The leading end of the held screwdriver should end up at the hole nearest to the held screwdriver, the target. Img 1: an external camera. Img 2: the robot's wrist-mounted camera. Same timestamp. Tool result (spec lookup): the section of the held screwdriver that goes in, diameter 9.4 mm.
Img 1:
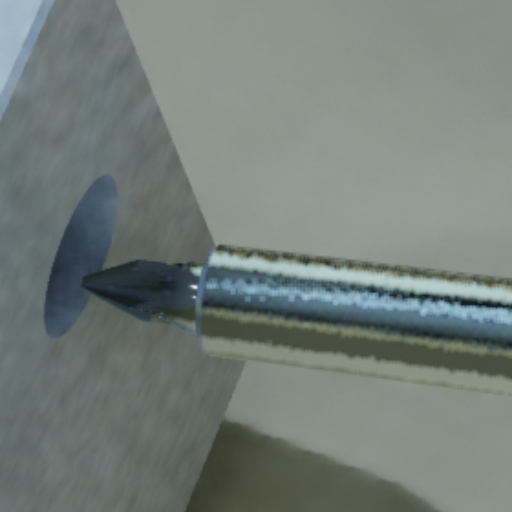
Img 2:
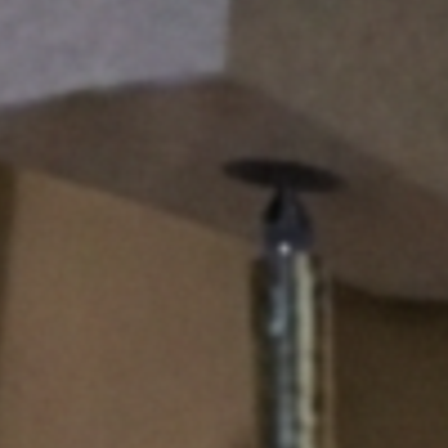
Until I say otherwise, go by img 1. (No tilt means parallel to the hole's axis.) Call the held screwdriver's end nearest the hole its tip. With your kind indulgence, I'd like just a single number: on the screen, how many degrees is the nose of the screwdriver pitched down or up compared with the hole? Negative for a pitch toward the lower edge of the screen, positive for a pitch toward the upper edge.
-12.2°
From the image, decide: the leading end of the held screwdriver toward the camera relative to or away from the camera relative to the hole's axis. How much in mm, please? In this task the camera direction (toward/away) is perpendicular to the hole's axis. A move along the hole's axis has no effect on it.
Away, 2.1 mm
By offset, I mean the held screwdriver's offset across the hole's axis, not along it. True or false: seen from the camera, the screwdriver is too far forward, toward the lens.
False
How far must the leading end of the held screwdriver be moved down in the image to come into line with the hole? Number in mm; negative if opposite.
-2.1
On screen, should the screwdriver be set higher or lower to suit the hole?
higher
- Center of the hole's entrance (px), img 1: (81, 256)
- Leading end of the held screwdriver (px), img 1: (83, 283)
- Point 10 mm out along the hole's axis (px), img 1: (191, 296)
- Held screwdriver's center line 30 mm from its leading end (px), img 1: (439, 328)
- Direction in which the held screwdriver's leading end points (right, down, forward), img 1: [-0.89, -0.08, 0.45]
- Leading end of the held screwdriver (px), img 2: (284, 184)
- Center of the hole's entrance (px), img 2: (283, 176)
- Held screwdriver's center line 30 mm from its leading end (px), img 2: (292, 407)
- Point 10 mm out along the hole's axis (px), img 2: (276, 251)
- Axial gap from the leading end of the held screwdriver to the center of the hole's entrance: 0.3 mm
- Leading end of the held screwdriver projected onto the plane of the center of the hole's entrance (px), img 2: (285, 182)
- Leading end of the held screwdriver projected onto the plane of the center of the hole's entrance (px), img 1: (79, 281)
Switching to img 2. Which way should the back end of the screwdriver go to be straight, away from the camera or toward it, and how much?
Away from the camera, 10.3 degrees.
